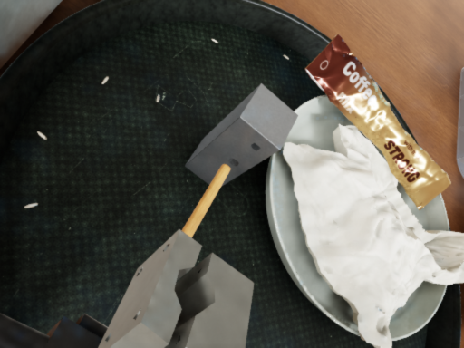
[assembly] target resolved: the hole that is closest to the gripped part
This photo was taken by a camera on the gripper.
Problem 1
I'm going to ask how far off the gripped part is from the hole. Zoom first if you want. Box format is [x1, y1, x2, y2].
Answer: [170, 120, 270, 220]
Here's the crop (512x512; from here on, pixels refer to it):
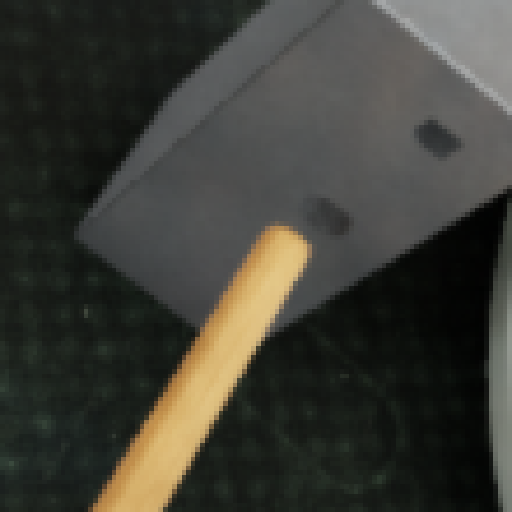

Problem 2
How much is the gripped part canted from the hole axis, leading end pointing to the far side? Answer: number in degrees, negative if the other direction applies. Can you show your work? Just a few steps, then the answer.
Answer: If it were straight, the gripped part would be seen about 58° from end-on
It's seen about 58° from end-on
Its back end leans 58 - 58 = 0°
Answer: 0

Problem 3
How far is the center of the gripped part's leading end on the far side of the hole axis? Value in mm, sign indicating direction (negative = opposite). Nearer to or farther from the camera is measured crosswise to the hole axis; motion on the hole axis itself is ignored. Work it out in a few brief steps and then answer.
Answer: Leading end at [289, 238], hole at [325, 216]
Gap along the axis ≈ 9.1 mm
Pushed straight in, it lands at [327, 176]
Its miss has a component of 35.7 px to the near side
Scale that way ≈ 5.05 px/mm
Offset = 35.7 / 5.05 = 7.1 mm
Answer: -7.1
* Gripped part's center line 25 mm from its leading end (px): [177, 425]
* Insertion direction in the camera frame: [0.44, -0.74, 0.51]
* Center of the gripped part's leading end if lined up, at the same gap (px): [288, 277]
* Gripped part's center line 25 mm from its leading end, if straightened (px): [175, 424]
